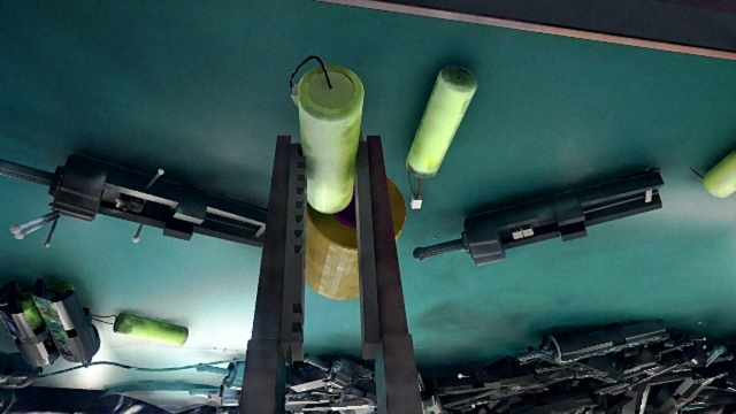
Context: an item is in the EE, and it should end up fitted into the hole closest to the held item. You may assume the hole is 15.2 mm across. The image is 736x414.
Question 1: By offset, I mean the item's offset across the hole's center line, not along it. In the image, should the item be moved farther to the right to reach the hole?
Yes
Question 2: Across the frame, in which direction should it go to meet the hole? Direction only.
right
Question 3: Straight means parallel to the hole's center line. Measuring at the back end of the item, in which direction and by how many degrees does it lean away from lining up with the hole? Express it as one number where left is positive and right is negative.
+4°
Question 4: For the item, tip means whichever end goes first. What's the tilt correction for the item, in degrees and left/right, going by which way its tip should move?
4° left
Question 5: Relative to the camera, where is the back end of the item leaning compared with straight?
Toward the camera
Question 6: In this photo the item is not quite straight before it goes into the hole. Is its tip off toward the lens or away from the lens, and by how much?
Away from the lens, 10°
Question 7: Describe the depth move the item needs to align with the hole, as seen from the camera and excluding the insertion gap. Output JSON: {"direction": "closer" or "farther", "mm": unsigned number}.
{"direction": "farther", "mm": 1.8}
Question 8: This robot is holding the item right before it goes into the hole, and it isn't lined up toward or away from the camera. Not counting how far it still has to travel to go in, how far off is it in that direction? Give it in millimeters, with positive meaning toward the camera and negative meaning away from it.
+1.8 mm
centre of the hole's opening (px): (357, 204)
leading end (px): (329, 193)
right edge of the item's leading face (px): (351, 198)
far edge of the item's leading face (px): (334, 173)
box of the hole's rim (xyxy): [333, 185, 380, 224]
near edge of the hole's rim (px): (352, 224)
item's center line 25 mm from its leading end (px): (329, 152)
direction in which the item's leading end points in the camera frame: [-0.08, 0.42, 0.91]
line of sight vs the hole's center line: 35 deg
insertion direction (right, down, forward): [-0.19, 0.55, 0.82]
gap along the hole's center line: 0.44 cm
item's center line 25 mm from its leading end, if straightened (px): (340, 141)
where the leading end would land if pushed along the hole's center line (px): (327, 201)
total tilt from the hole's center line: 11 deg
